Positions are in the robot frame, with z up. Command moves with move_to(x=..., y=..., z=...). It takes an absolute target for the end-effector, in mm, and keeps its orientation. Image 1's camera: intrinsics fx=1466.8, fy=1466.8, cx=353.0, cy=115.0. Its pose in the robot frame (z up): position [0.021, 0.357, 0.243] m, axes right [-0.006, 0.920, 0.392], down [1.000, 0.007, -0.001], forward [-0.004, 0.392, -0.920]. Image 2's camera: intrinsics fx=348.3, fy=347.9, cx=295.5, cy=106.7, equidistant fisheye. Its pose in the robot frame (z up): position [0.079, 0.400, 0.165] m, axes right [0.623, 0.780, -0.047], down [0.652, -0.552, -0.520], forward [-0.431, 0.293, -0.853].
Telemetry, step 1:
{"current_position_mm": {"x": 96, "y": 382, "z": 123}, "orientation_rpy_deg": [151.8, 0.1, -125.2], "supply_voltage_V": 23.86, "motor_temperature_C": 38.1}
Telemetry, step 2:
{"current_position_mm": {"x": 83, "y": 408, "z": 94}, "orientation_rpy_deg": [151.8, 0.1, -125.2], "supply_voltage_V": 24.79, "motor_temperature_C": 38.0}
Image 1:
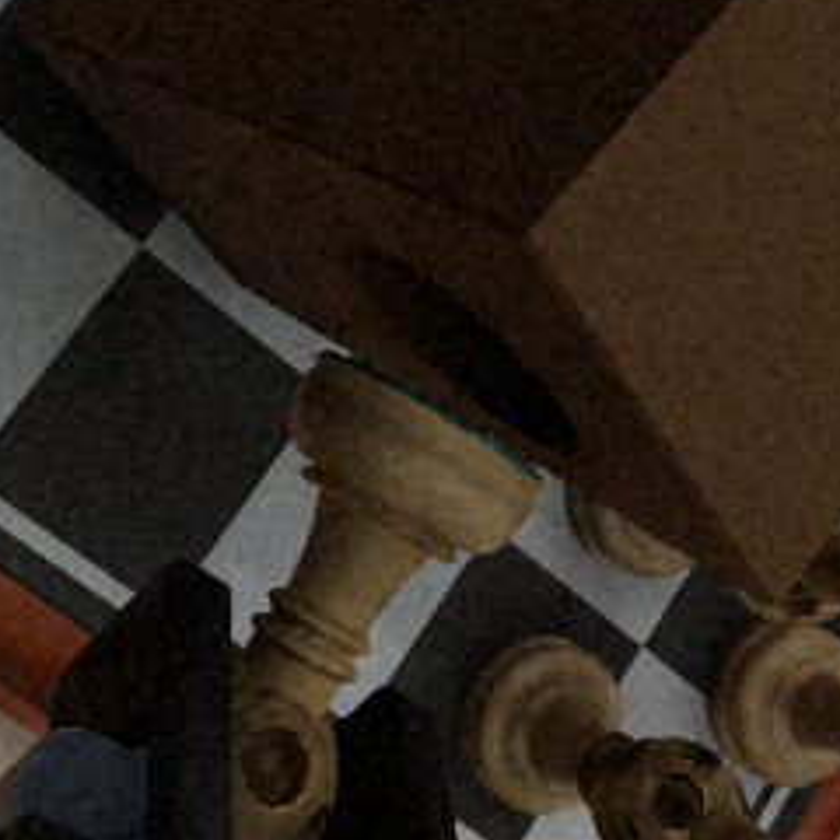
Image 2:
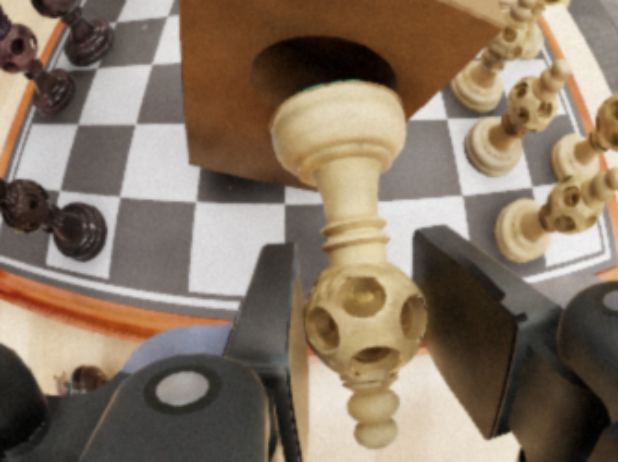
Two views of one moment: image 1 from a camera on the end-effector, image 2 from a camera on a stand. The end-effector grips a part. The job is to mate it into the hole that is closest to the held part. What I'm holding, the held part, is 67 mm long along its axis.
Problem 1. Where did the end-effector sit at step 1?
{"x": 96, "y": 382, "z": 123}

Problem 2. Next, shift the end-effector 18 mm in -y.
move_to(x=83, y=390, z=94)
